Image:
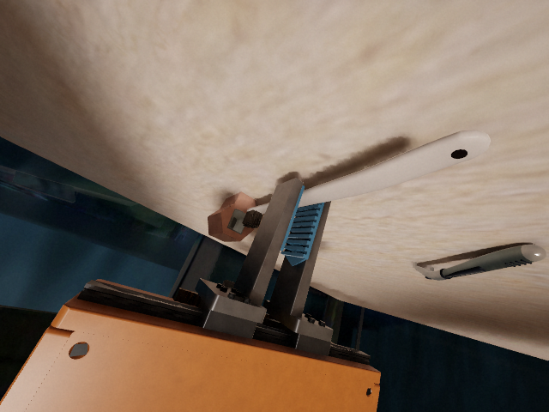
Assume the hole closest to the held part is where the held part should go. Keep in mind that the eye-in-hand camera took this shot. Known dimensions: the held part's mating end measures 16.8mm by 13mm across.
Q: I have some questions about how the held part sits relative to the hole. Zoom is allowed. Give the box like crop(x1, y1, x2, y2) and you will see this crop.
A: crop(210, 180, 310, 280)
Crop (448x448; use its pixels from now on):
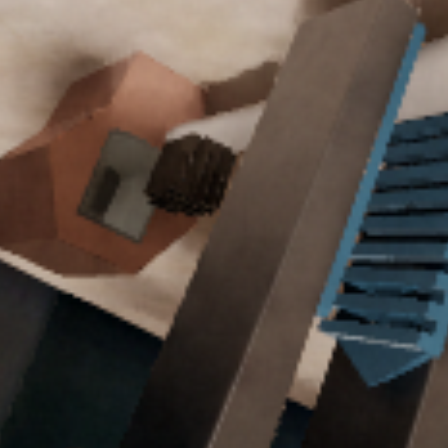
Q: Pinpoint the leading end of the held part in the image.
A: [171, 175]
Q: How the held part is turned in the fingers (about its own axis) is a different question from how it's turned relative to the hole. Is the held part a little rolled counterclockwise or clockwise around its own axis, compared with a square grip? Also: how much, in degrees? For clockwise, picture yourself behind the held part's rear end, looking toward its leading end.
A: 0°
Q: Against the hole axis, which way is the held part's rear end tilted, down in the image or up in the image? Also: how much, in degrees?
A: Up, 1°
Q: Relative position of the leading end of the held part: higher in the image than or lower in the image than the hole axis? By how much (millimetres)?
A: 0.0 mm
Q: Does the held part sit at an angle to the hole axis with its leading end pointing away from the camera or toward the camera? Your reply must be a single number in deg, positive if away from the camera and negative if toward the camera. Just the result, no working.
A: 3
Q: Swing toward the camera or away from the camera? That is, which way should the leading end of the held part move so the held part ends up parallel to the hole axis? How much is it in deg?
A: Toward, 3°
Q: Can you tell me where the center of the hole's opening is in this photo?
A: [127, 184]
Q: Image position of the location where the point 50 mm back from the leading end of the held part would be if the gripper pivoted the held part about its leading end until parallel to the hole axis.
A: [302, 147]
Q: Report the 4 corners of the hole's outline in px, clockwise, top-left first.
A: [114, 129], [172, 162], [140, 240], [78, 209]
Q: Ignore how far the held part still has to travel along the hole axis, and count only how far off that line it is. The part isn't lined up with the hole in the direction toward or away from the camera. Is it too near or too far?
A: Too far
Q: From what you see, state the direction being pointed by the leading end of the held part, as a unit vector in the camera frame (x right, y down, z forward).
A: [-0.51, 0.16, 0.84]
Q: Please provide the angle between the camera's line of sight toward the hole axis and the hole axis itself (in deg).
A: 25°
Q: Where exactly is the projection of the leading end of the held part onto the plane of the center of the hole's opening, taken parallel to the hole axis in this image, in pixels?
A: [133, 183]
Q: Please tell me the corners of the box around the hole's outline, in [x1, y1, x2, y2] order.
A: [78, 129, 172, 240]
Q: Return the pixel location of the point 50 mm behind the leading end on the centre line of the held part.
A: [287, 144]
